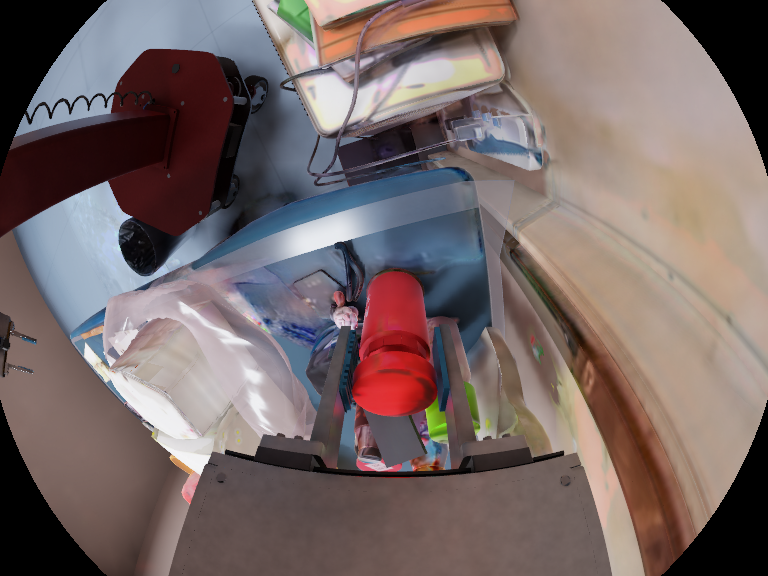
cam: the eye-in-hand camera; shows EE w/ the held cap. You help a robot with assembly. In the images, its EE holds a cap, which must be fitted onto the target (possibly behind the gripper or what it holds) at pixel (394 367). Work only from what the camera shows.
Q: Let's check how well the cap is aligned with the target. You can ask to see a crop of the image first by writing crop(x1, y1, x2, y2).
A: crop(320, 280, 460, 420)
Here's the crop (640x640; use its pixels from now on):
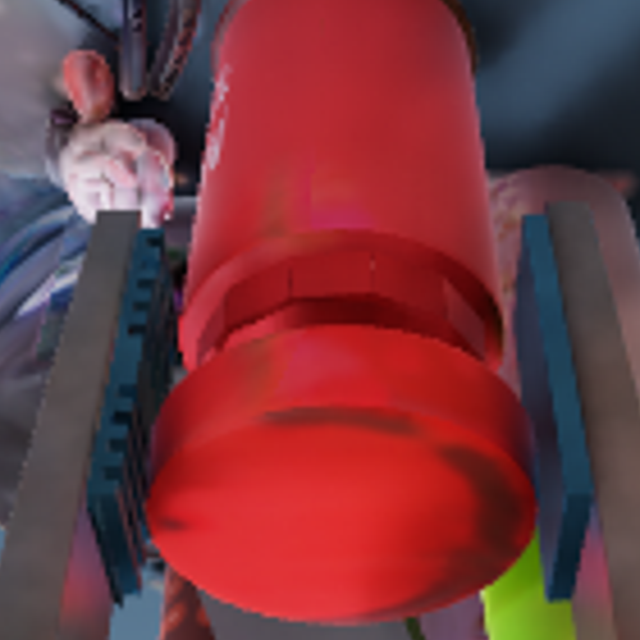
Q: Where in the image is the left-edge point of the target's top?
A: (194, 395)
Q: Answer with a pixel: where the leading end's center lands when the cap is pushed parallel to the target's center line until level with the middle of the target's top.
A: (343, 352)
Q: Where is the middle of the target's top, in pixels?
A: (342, 398)
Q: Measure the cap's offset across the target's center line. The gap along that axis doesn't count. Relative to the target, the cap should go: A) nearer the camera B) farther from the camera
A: B
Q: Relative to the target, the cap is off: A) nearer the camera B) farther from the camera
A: A
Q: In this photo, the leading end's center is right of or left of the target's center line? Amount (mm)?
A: right, 0.1 mm
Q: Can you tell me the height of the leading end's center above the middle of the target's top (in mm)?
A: 17.4 mm
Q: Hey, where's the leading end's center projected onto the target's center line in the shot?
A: (341, 496)
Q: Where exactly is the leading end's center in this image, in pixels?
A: (343, 452)
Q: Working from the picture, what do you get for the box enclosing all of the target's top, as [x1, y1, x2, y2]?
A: [194, 293, 488, 485]
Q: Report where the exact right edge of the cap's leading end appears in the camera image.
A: (533, 450)
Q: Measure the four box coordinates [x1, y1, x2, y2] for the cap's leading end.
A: [152, 321, 534, 555]
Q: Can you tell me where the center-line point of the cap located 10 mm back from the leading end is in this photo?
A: (342, 516)
